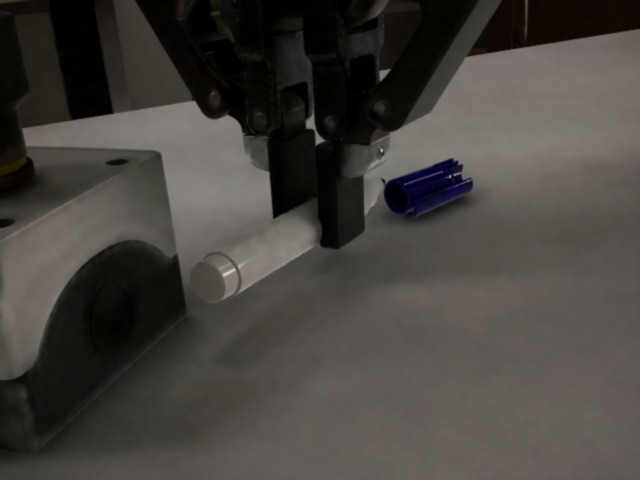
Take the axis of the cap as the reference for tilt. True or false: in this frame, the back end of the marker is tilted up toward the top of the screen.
False

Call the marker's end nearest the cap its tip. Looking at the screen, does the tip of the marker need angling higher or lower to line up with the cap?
Lower

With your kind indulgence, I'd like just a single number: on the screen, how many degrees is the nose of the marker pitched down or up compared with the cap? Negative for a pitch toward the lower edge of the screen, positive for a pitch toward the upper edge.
+5°

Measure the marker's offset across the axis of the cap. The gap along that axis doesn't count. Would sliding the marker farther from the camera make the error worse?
No

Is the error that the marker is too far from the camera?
No

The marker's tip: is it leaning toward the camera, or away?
away

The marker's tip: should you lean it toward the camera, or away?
toward

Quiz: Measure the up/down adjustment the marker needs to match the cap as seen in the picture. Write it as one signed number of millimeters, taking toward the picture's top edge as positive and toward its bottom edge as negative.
-8.1 mm
